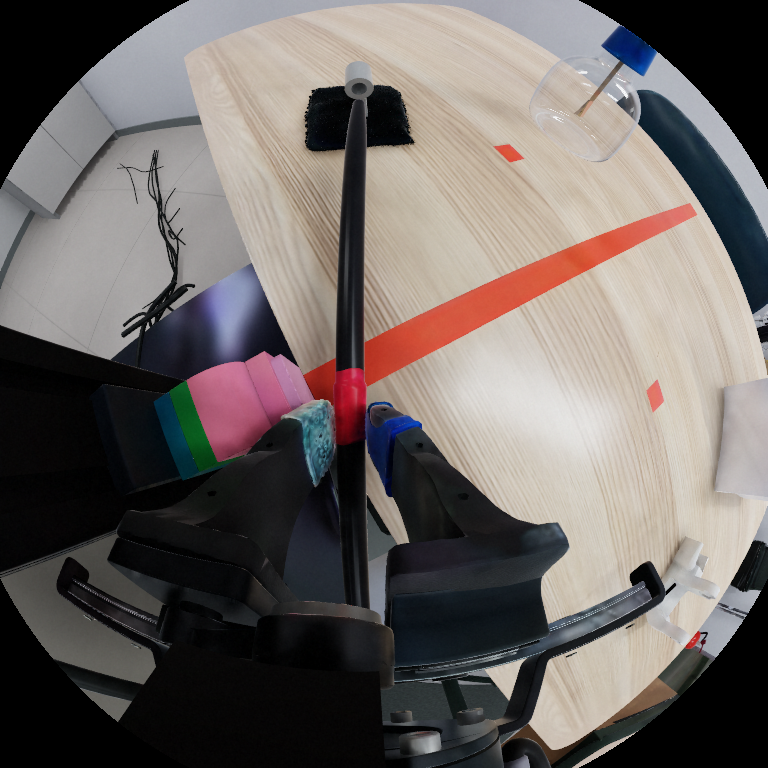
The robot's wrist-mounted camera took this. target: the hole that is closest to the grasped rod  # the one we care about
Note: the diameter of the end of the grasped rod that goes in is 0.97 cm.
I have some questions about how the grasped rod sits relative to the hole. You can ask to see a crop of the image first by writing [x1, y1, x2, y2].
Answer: [300, 50, 400, 150]
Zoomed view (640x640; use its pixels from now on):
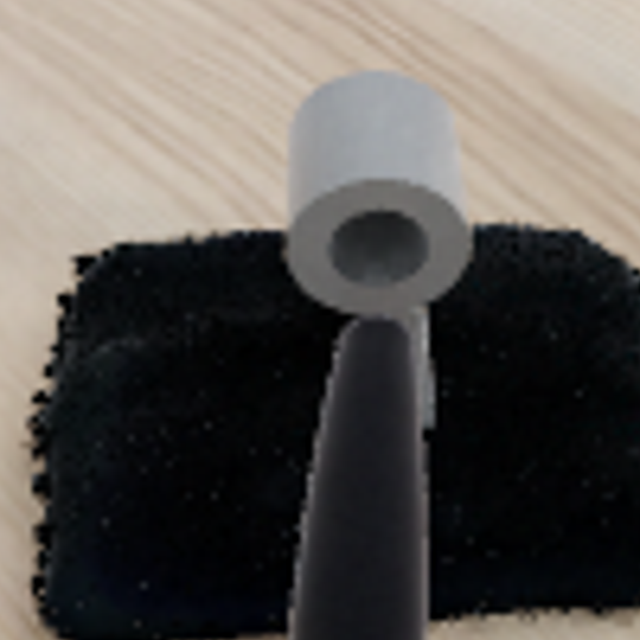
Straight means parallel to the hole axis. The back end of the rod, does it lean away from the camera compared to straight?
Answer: Yes
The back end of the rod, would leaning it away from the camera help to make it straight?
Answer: No
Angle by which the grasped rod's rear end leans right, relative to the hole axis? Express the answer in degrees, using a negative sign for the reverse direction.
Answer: -4
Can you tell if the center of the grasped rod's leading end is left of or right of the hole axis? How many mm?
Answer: left, 0.6 mm
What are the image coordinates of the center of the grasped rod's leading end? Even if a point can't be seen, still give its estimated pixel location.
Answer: [377, 332]
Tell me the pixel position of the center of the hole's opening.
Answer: [378, 248]
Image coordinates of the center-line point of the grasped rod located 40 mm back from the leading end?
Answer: [361, 556]
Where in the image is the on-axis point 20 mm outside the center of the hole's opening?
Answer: [383, 326]
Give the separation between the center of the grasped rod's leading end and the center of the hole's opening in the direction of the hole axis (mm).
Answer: 21.2 mm
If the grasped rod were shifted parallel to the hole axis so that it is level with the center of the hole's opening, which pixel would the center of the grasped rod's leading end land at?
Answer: [373, 249]
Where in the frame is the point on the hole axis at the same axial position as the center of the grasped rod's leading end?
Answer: [383, 331]
